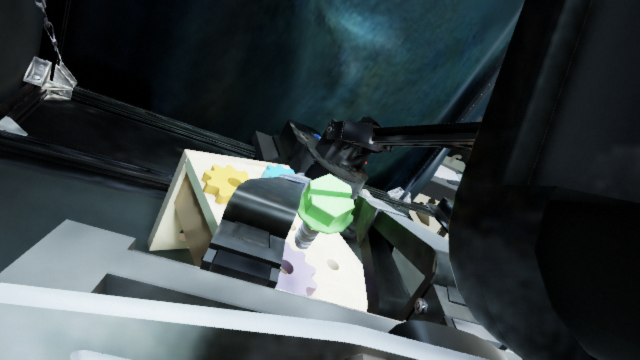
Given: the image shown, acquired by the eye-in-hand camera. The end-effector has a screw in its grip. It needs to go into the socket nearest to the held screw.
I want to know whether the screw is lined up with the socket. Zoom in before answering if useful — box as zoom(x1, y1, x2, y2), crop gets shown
zoom(260, 180, 400, 320)
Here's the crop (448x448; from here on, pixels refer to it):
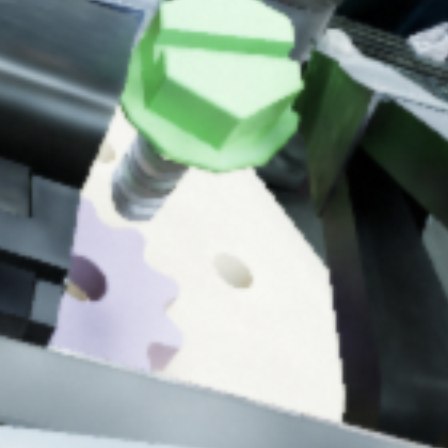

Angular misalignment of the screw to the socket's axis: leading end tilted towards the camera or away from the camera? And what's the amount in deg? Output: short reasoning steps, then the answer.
If it were straight, the screw would be seen about 55° from end-on
It's seen about 30° from end-on
Its top leans 55 - 30 = 25° towards the camera, so its leading end points away from the camera
Final answer: 25° away
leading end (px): [135, 198]
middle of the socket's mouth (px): [80, 276]
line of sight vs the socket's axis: 50°
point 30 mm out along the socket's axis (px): [144, 181]
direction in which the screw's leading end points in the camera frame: [-0.32, 0.57, 0.75]

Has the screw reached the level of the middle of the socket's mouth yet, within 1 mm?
no
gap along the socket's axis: 25.5 mm
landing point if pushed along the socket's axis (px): [81, 278]
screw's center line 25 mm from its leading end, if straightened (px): [193, 112]
